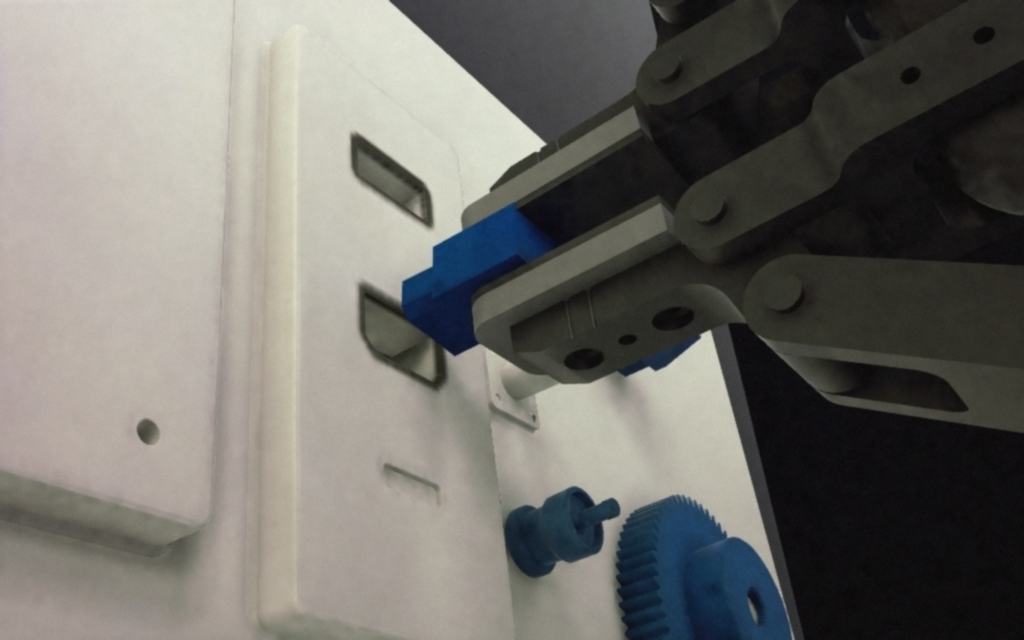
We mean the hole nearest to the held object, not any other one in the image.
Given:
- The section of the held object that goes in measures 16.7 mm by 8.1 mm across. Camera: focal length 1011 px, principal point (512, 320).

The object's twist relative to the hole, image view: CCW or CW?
CW

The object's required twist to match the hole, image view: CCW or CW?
CCW

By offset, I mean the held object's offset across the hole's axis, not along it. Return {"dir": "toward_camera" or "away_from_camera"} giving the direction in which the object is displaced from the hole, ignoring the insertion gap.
{"dir": "away_from_camera"}

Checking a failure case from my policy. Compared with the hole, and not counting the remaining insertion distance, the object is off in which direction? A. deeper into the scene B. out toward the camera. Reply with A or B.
A

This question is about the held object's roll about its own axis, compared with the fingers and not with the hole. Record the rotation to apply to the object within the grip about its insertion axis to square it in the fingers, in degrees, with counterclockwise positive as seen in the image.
+7.6°

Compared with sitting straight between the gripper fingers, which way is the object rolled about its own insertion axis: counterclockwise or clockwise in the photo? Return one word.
clockwise
